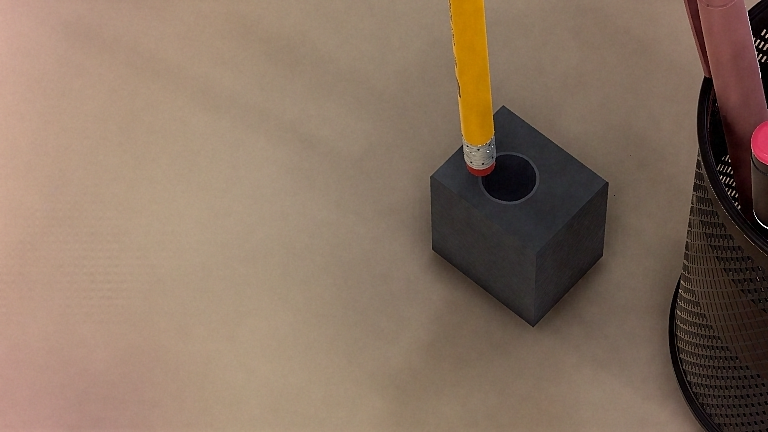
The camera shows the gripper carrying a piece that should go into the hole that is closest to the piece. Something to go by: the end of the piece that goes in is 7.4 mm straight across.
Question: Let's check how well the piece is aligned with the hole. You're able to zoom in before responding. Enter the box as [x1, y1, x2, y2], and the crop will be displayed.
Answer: [410, 50, 610, 250]
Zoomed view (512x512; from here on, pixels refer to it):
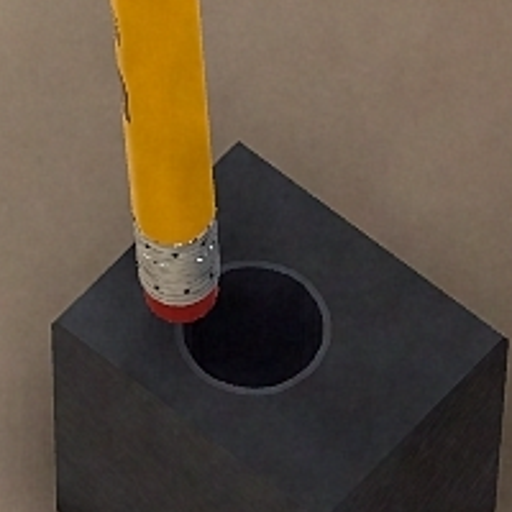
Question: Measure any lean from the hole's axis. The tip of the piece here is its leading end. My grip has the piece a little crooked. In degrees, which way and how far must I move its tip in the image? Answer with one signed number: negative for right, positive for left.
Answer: 2.4°
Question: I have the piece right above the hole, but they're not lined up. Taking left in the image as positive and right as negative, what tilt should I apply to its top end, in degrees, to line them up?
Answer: -2.4°
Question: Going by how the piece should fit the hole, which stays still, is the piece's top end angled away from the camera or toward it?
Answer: The top end is angled 4.8 degrees toward the camera.
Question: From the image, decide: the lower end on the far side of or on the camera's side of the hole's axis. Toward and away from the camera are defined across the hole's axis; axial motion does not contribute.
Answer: far side
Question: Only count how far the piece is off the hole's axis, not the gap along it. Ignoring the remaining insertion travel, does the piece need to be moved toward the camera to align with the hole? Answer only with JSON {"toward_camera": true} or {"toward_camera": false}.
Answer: {"toward_camera": true}
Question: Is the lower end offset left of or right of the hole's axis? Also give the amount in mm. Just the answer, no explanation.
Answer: left, 7 mm
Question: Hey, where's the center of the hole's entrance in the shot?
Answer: (253, 327)
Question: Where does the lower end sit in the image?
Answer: (181, 292)
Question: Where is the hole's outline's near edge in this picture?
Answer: (252, 388)
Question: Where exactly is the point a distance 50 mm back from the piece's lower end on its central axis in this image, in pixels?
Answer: (157, 31)
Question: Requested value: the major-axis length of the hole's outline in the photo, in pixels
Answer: 142 px
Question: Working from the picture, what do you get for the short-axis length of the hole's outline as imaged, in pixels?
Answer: 121 px
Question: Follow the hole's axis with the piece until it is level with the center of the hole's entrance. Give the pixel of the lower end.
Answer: (181, 318)
